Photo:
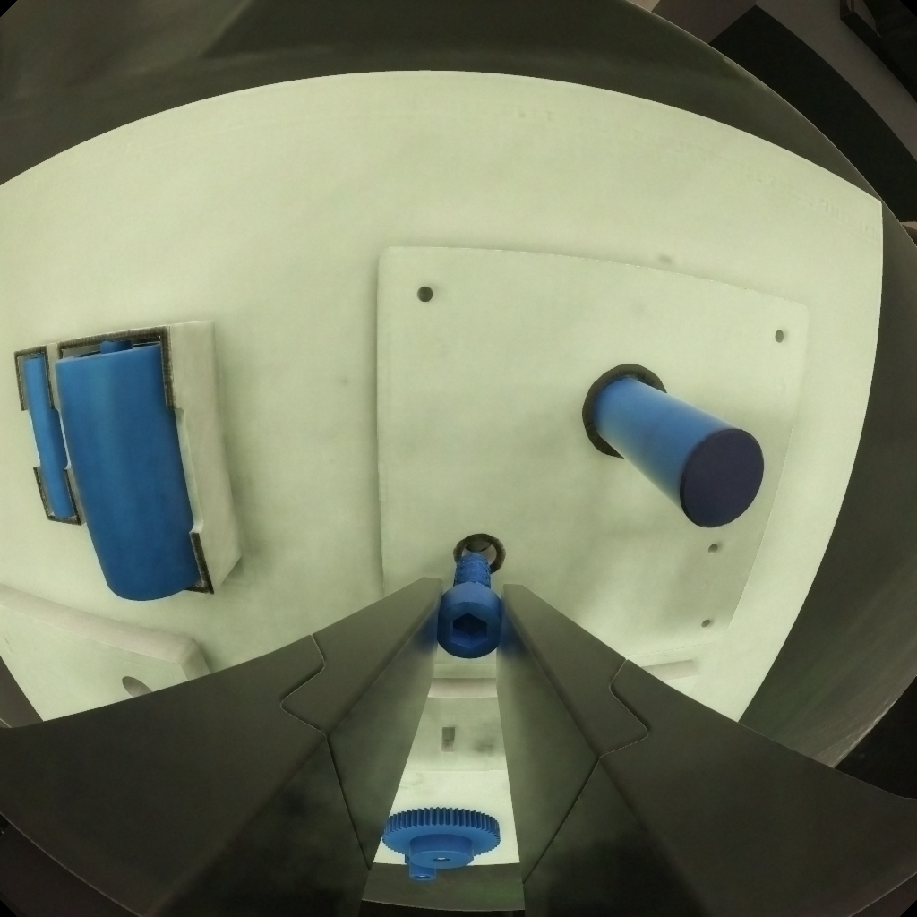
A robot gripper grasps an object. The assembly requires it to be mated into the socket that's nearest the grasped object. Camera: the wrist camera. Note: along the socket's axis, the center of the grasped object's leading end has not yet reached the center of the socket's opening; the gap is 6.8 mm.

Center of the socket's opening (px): (479,555)
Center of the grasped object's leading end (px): (473,568)
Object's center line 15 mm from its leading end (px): (471,598)
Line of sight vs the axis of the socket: 32°
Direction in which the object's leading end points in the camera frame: [0.06, -0.17, 0.98]
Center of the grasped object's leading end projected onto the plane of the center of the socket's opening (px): (471,553)
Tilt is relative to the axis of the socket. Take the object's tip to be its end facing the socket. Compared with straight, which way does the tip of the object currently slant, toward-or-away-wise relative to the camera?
Away from the camera
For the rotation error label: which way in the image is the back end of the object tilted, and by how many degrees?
Left, 4°
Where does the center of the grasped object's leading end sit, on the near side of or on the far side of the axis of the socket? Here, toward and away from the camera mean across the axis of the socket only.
Near side
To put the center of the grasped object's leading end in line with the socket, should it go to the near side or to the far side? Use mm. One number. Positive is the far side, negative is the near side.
1.0
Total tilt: 11°
